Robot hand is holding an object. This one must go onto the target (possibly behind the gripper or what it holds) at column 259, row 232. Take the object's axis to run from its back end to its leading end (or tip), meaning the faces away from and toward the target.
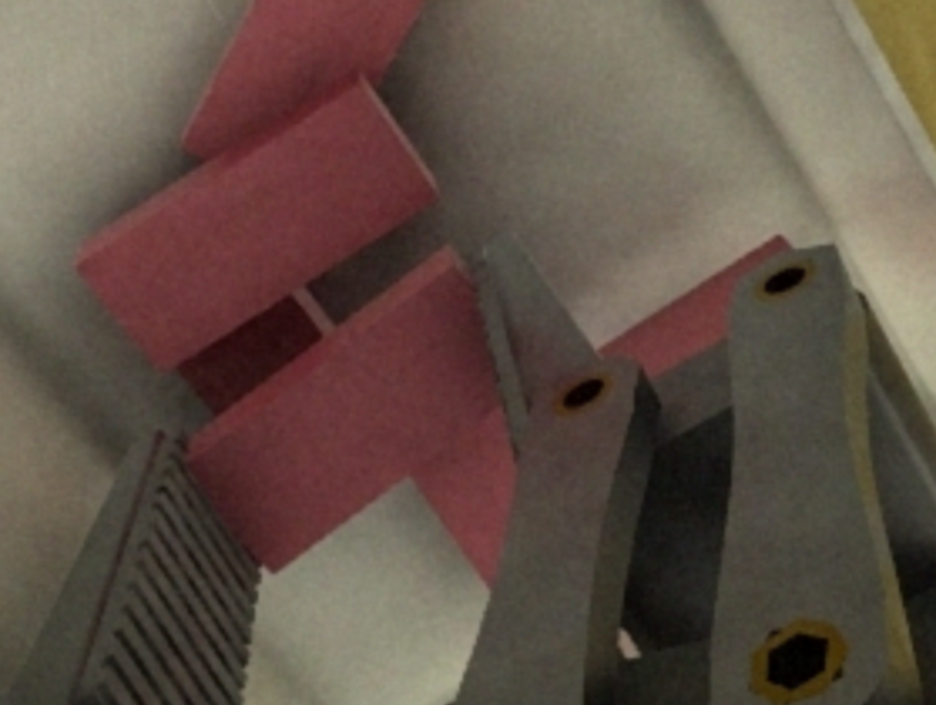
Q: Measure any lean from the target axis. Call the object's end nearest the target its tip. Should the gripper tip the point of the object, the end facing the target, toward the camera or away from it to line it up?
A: Toward the camera

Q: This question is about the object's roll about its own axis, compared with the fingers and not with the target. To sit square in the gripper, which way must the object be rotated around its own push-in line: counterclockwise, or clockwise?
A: It must be rotated clockwise, by 8.0 degrees.

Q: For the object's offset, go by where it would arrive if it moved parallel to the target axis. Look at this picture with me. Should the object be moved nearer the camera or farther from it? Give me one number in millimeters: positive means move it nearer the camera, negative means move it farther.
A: +23.5 mm

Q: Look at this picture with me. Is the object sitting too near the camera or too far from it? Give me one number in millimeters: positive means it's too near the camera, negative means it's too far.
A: -23.5 mm

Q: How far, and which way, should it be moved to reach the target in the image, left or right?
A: 12.3 mm left

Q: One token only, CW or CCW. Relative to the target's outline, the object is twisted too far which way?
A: CCW

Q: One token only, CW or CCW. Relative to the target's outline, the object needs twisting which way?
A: CW
